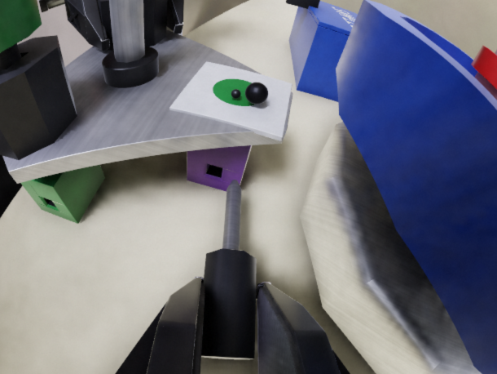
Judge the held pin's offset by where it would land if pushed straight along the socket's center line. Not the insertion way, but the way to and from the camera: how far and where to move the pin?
7.2 mm farther from the camera

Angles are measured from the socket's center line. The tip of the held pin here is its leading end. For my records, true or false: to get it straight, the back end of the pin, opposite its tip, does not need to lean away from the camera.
False

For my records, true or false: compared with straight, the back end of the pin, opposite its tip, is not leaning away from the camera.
True

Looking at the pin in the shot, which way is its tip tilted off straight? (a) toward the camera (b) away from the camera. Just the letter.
b

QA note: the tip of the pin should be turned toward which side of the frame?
Right

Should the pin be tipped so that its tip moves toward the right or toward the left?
Its tip should move toward the right.

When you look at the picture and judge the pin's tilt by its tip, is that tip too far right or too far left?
The tip is too far left.

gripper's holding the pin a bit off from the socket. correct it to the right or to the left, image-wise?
to the left

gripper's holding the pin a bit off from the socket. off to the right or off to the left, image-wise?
to the right

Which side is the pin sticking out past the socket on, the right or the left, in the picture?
right
